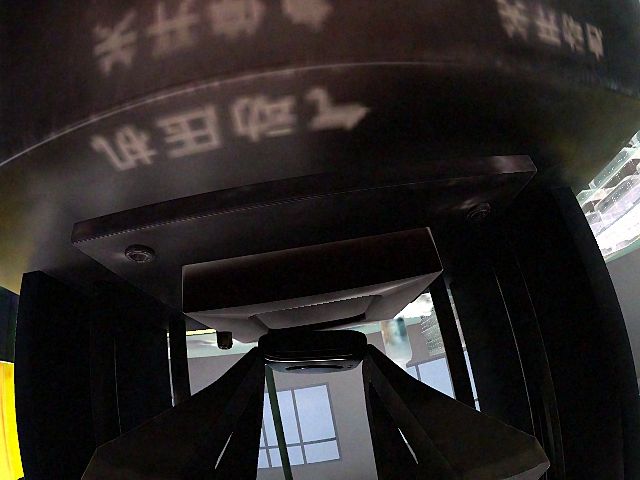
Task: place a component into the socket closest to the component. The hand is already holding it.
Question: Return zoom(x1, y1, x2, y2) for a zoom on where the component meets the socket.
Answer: zoom(170, 170, 480, 480)
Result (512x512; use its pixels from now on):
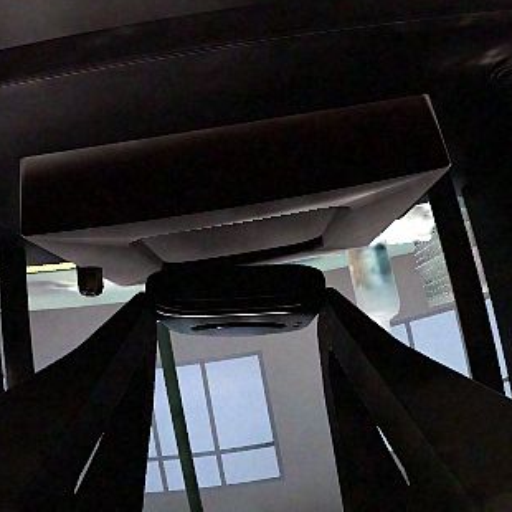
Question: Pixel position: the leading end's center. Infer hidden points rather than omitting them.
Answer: (237, 285)
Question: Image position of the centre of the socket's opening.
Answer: (243, 247)
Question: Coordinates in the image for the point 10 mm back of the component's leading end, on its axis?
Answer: (238, 326)
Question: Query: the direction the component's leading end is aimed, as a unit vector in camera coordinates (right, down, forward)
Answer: [-0.04, -0.86, 0.51]
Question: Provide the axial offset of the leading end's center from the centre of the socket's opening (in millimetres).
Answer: 9 mm
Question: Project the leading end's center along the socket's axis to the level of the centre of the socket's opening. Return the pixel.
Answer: (231, 251)
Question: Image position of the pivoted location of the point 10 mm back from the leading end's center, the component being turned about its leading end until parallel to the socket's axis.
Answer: (243, 326)
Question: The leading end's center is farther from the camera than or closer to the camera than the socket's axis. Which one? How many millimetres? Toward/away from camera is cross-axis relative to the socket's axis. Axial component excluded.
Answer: farther, 3 mm
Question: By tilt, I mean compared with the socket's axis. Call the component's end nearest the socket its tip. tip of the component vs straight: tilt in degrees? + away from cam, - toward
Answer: +5°
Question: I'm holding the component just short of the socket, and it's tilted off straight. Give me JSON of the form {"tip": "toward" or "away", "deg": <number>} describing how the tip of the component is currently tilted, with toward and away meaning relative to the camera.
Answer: {"tip": "away", "deg": 5}
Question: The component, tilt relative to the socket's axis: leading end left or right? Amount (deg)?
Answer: right, 7 degrees
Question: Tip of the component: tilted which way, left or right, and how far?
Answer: 7° to the right
